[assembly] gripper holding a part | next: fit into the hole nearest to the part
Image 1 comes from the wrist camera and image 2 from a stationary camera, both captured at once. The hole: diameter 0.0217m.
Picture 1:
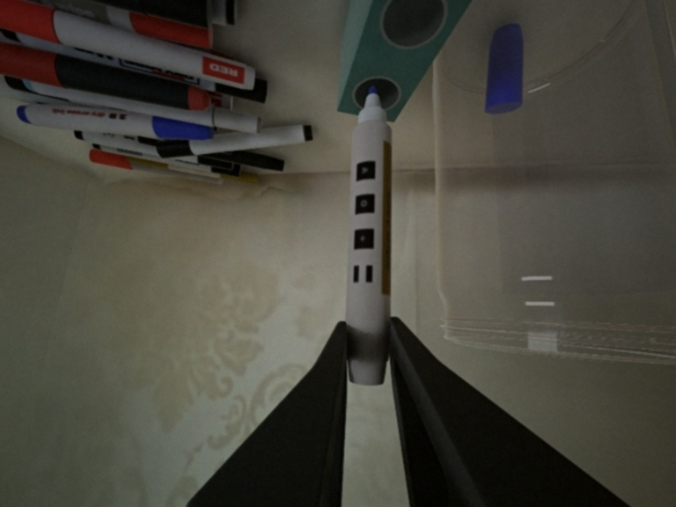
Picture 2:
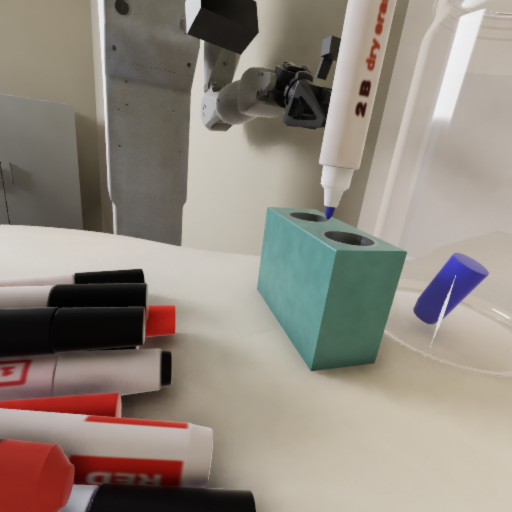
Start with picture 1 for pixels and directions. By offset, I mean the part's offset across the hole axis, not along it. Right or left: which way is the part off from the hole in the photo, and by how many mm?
Left, 1.7 mm

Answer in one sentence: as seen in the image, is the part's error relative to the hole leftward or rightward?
Its error is leftward.

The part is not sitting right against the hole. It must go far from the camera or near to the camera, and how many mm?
Far from the camera, by 12.1 mm.

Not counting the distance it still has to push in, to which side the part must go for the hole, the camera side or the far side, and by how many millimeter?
To the far side, 12.1 mm.

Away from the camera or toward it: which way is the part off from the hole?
toward
